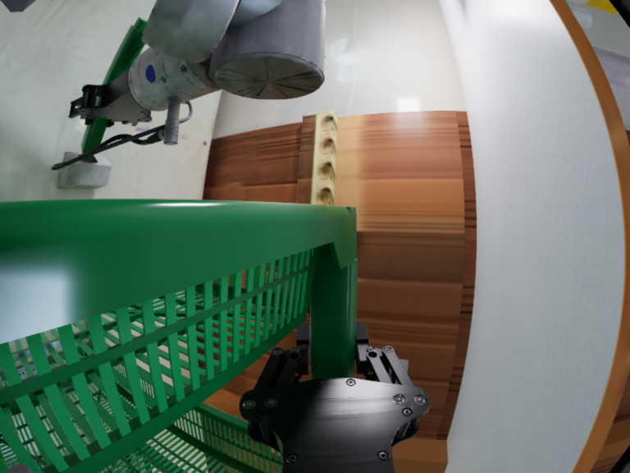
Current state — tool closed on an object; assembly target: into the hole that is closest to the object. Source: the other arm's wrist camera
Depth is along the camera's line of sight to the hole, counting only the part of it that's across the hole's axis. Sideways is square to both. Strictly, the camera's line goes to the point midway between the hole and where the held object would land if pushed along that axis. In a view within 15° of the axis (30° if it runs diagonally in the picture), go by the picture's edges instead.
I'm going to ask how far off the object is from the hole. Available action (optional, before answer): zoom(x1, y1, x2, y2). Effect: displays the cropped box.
zoom(50, 80, 150, 180)
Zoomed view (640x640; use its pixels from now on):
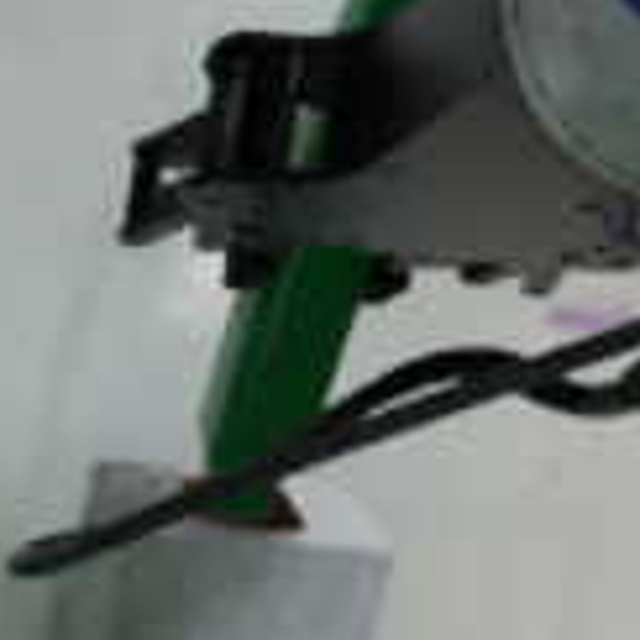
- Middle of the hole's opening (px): (242, 504)
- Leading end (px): (235, 497)
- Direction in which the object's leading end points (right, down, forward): [-0.64, 0.66, 0.39]
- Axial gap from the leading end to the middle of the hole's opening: 5.2 mm
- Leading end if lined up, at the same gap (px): (248, 481)
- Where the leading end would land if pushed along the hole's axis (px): (229, 520)
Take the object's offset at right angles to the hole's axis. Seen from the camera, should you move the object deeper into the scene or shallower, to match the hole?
Deeper
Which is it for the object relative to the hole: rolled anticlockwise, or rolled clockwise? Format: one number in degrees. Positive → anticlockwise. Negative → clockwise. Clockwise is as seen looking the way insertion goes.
-2
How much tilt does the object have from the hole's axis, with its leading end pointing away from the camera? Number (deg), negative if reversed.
14
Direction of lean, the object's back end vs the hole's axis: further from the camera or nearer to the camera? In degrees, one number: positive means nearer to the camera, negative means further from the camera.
14
